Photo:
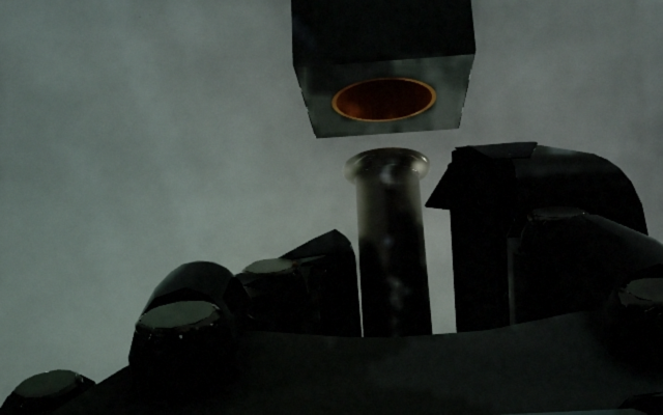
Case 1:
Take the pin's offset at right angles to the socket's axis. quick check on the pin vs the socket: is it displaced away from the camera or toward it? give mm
toward the camera, 1.7 mm

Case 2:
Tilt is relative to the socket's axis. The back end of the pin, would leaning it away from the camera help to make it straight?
Yes
